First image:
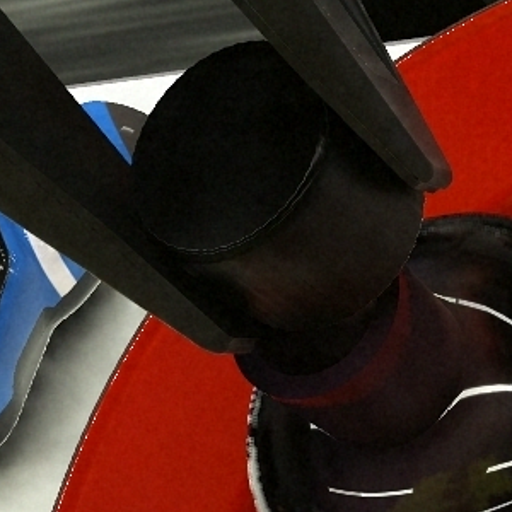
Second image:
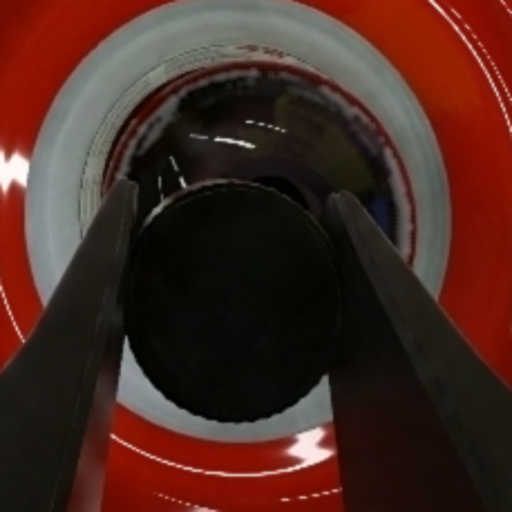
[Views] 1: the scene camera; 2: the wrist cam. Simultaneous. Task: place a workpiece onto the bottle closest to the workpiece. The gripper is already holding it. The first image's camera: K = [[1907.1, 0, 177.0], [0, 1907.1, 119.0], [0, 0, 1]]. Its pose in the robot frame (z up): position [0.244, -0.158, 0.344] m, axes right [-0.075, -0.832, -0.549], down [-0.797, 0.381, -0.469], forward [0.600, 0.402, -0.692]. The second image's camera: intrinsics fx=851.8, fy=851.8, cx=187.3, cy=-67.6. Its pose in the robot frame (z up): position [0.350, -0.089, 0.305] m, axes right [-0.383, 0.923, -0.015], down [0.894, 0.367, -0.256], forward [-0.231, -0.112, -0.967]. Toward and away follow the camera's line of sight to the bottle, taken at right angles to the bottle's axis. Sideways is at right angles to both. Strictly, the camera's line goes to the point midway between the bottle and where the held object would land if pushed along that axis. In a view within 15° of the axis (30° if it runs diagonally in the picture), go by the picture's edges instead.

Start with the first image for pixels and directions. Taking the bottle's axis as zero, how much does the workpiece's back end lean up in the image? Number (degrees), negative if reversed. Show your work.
Leading end at (322, 221)
20 mm back along its center line: (225, 149)
If it were straight, that would be at (229, 140)
The difference has a component of 9.8 px down in the image
At about 9.38 px/mm, that's 9.8 / 9.38 = 1.0 mm
Its back end leans asin(1.0 / 20) = 3° that way, so its leading end points up in the image
Answer: -3

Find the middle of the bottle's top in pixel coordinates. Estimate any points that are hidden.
(312, 307)

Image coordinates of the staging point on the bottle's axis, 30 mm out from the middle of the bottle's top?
(166, 190)

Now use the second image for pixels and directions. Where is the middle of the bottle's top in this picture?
(273, 235)

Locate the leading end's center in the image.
(223, 279)

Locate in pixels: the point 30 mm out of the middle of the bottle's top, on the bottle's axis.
(295, 259)

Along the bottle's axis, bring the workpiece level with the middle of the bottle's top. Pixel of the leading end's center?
(223, 275)

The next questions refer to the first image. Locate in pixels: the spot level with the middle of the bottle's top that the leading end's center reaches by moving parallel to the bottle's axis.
(339, 236)
